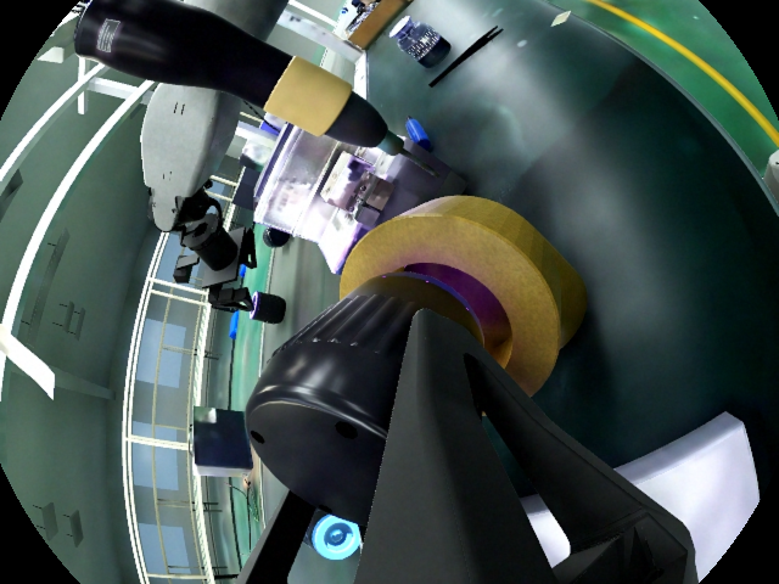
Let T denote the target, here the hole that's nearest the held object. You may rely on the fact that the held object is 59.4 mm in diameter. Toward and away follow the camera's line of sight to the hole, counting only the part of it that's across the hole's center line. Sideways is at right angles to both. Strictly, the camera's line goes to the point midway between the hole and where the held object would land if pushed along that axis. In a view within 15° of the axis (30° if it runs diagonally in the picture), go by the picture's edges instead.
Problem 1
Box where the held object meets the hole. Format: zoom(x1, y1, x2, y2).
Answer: zoom(140, 110, 520, 490)
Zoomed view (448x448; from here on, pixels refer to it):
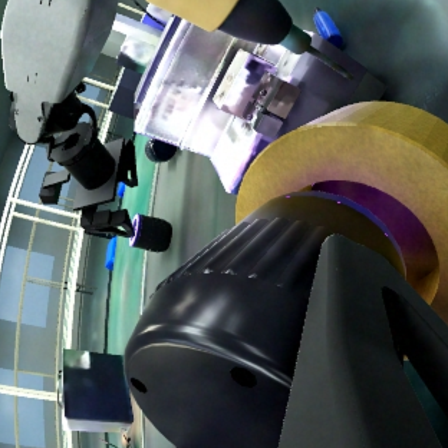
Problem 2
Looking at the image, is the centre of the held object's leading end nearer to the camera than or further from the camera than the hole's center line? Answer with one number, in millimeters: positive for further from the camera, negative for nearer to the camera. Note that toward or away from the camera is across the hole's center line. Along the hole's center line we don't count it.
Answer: 4.5
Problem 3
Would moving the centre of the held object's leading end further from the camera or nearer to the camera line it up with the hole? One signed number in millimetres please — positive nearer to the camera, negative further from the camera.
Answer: 4.5
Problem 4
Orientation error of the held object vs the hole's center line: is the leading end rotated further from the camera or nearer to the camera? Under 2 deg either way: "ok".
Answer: further
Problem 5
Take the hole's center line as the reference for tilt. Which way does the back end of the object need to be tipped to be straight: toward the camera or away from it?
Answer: The back end needs to be tipped away from the camera.
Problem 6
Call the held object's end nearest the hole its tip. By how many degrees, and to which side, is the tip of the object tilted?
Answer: 6° to the left
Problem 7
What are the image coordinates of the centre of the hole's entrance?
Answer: (349, 264)
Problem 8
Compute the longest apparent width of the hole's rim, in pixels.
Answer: 177
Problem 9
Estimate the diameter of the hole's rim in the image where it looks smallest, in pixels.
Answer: 137
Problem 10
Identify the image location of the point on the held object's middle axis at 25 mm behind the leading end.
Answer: (293, 319)
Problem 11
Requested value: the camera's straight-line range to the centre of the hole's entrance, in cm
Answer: 11.6 cm
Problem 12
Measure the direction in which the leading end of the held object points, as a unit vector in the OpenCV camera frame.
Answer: [0.31, -0.35, 0.89]
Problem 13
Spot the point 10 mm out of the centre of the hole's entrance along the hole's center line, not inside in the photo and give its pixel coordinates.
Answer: (338, 282)
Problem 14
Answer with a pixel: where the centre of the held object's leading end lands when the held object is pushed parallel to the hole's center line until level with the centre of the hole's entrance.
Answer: (327, 260)
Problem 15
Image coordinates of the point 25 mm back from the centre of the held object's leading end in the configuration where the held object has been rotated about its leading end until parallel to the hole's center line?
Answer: (277, 323)
